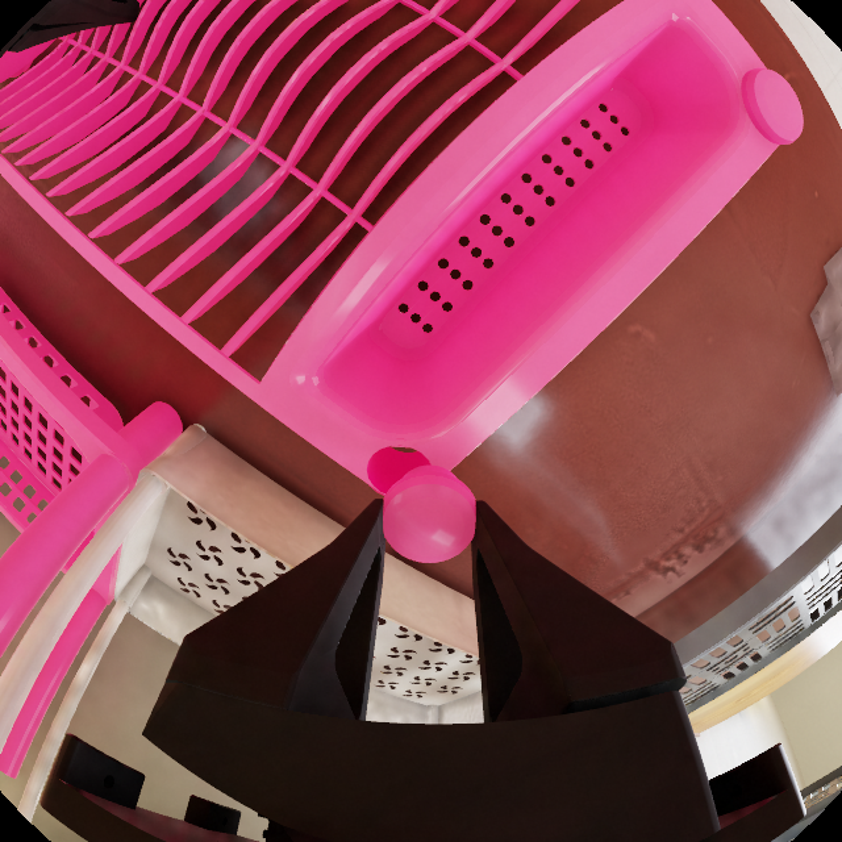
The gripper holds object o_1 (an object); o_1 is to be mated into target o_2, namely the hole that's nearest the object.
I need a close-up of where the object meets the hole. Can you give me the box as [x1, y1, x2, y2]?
[290, 390, 530, 630]
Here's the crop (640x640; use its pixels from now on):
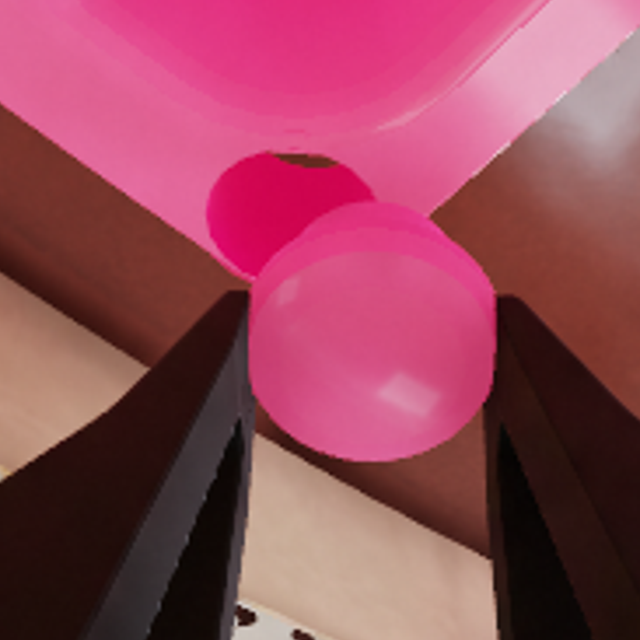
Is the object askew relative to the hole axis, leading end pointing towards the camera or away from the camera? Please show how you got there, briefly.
If it were straight, the object would be seen about 40° from end-on
It's seen about 27° from end-on
Its rear end leans 40 - 27 = 13° towards the camera, so its leading end points away from the camera
Final answer: Away
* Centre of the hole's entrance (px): (293, 221)
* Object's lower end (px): (372, 281)
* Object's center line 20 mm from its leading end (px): (371, 362)
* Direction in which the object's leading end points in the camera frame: [0.03, -0.27, 0.96]
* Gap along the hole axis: 11.6 mm
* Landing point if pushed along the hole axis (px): (375, 226)
